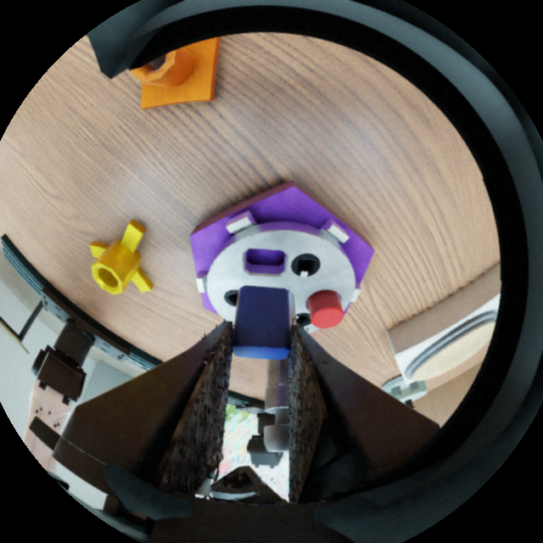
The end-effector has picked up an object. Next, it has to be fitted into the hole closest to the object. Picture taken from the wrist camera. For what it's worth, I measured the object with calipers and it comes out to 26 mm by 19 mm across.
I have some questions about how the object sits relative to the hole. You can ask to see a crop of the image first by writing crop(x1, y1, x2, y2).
crop(180, 230, 370, 420)
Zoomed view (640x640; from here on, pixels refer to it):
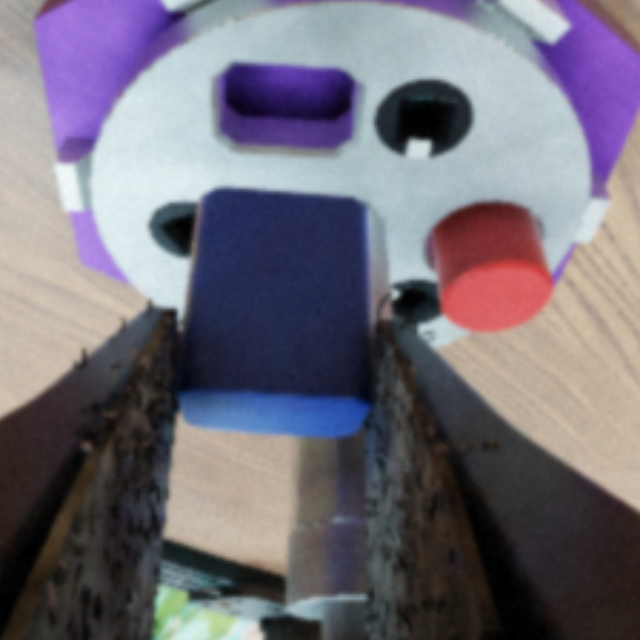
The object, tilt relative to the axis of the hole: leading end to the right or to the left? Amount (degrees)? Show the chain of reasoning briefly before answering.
Leading end at [282, 222]
30 mm back along its center line: [273, 404]
If it were straight, that would be at [274, 388]
The difference has a component of 0.1 px to the right
At about 7.52 px/mm, that's 0.1 / 7.52 = 0.0 mm
Its rear end leans asin(0.0 / 30) = 0° that way
Final answer: 0 degrees
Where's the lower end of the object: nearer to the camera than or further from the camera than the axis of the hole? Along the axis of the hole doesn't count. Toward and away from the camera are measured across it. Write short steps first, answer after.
Leading end at [282, 222], hole at [287, 112]
Gap along the axis ≈ 33.0 mm
Pushed straight in, it lands at [289, 97]
Its miss has a component of 14.8 px nearer to the camera
Scale that way ≈ 4.08 px/mm
Offset = 14.8 / 4.08 = 3.6 mm
Final answer: nearer
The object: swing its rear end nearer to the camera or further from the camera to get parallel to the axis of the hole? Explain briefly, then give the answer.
If it were straight, the object would be seen about 47° from end-on
It's seen about 57° from end-on
Its rear end leans 57 - 47 = 10° further from the camera, so its leading end points nearer to the camera
Final answer: nearer
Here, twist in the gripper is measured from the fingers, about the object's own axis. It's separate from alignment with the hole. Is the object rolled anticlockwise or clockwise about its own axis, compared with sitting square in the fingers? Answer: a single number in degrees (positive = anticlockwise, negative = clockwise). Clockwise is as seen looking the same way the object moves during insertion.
-2
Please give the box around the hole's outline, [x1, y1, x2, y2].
[214, 64, 362, 156]
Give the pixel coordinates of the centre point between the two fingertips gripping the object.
[276, 349]
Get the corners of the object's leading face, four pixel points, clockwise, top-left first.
[199, 180], [374, 194], [355, 257], [202, 246]
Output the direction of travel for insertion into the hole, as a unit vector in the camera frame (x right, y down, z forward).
[0.01, -0.64, 0.77]
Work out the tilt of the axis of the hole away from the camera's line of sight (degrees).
38
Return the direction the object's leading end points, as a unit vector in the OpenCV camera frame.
[0.02, -0.77, 0.64]
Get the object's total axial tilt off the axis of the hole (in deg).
10
